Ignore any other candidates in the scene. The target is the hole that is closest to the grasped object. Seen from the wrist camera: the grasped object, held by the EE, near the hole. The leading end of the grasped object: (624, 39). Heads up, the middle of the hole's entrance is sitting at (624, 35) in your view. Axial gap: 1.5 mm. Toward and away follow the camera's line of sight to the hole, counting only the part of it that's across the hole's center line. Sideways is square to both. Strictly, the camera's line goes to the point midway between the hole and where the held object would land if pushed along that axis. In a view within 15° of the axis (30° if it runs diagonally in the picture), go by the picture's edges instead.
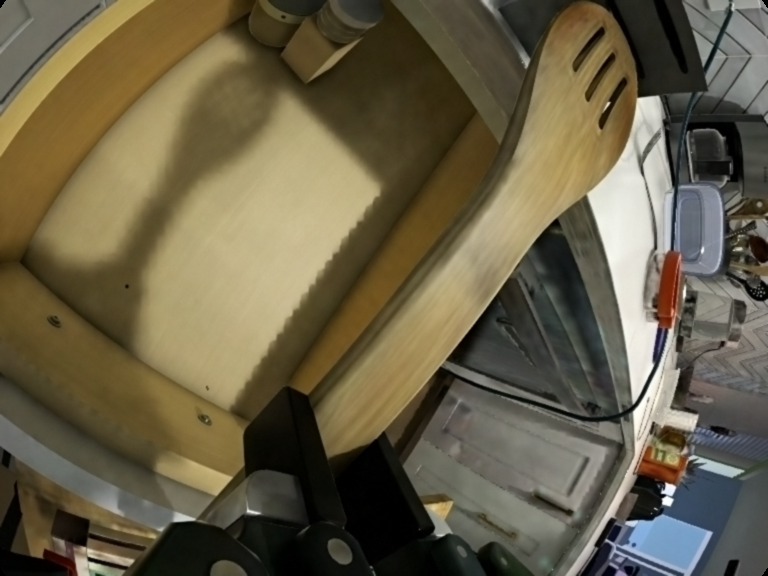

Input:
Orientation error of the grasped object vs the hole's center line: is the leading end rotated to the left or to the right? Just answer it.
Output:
right
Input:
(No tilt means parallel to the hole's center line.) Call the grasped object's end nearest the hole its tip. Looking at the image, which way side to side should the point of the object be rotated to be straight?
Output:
Left
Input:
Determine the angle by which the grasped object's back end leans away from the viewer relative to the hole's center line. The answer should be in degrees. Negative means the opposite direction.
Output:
7
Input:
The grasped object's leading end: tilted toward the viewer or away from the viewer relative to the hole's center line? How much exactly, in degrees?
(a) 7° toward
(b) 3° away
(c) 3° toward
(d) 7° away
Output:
a
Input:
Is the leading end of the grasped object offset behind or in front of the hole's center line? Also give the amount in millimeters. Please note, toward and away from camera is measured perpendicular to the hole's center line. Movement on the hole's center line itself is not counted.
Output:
1 mm behind
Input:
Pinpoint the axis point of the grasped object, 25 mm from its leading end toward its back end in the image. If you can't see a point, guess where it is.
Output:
(611, 61)
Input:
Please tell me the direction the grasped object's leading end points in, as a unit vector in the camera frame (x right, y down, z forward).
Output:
[0.63, -0.77, 0.03]
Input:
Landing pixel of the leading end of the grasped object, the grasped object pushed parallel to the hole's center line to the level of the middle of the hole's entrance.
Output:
(625, 38)
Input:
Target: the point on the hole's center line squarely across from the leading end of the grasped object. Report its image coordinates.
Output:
(623, 36)
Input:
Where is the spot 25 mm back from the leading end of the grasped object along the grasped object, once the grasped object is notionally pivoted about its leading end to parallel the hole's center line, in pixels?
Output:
(623, 58)
